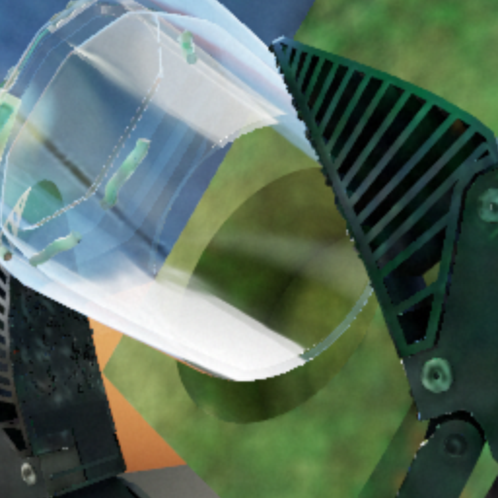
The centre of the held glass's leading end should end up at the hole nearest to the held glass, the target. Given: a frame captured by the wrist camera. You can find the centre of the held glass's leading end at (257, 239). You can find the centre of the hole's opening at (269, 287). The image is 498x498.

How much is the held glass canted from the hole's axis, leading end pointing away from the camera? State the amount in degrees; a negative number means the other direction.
14
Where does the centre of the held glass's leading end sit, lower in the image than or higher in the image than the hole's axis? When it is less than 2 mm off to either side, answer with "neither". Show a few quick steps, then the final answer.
Leading end at (257, 239), hole at (269, 287)
Gap along the axis ≈ 12.2 mm
Pushed straight in, it lands at (287, 259)
Its miss has a component of 33.3 px up in the image
Scale that way ≈ 3.71 px/mm
Offset = 33.3 / 3.71 = 9.0 mm
=> Higher
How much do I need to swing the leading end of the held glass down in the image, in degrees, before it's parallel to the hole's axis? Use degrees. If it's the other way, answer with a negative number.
0
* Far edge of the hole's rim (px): (207, 244)
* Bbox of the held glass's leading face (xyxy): [148, 115, 391, 380]
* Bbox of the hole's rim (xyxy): [175, 167, 388, 422]
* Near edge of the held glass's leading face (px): (365, 305)
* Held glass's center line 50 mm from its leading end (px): (126, 151)
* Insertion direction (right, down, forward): [0.72, 0.48, 0.49]
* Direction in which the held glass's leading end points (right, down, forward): [0.60, 0.40, 0.69]
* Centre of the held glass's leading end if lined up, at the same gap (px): (238, 268)
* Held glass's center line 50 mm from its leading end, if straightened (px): (104, 136)
